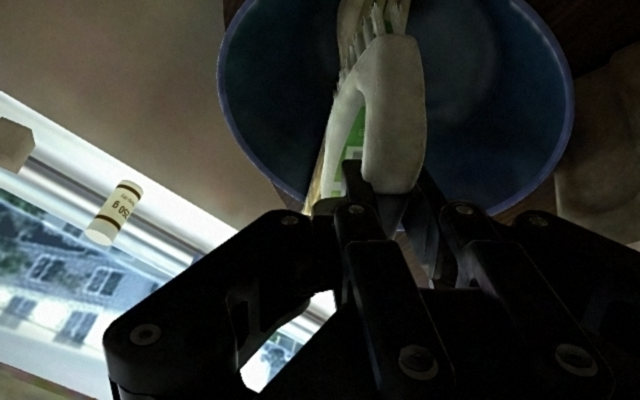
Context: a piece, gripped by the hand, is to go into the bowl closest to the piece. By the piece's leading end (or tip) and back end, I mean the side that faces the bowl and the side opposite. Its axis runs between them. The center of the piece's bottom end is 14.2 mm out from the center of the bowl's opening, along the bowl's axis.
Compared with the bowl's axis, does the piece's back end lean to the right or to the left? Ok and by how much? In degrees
Right, 15 degrees
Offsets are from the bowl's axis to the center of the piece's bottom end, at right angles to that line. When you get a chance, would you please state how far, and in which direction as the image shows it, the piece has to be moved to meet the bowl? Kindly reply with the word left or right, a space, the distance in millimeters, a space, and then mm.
right 8.4 mm
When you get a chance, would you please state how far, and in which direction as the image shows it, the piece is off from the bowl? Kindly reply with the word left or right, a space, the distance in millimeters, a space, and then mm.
left 8.4 mm
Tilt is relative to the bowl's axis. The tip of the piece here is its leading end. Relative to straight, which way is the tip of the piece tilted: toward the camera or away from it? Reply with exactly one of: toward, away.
toward
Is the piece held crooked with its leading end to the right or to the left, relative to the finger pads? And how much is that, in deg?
Right, 2 degrees
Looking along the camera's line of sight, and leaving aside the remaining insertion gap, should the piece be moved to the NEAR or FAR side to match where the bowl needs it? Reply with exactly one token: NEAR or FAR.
FAR
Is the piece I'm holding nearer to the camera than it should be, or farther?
It's nearer than it should be.
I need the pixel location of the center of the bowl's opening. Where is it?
(379, 129)
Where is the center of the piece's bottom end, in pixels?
(370, 92)
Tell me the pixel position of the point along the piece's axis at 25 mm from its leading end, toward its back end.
(374, 138)
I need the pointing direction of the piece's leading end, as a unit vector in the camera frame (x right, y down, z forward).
[0.00, -0.87, 0.50]
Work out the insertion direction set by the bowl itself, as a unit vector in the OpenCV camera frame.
[0.25, -0.77, 0.59]
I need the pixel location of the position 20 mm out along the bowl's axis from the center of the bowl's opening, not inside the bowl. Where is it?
(372, 157)
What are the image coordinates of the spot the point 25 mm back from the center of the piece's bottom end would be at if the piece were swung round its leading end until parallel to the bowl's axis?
(359, 131)
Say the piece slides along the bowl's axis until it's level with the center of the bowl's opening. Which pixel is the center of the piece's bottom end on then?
(376, 72)
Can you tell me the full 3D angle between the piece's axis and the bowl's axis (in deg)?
16 degrees
